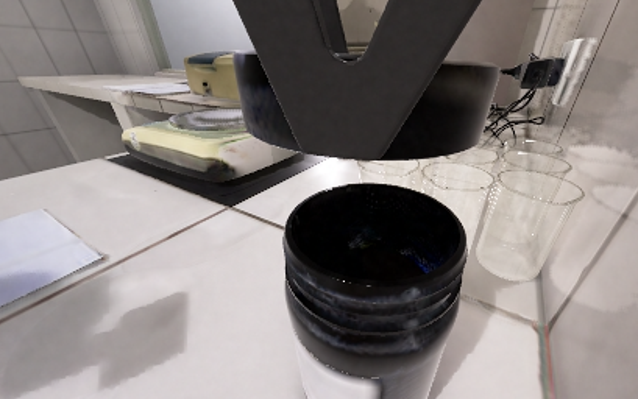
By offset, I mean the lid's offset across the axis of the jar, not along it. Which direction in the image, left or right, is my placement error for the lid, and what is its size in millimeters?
Left, 4.7 mm

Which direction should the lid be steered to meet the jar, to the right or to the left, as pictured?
It should be steered to the right.

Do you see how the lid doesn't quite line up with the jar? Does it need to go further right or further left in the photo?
It needs to go further right.

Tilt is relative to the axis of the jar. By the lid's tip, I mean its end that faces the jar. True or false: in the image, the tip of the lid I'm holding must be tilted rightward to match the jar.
True

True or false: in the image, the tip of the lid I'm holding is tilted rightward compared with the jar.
False

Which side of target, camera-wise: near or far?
Far.

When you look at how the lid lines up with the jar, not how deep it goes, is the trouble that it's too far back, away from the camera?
Yes
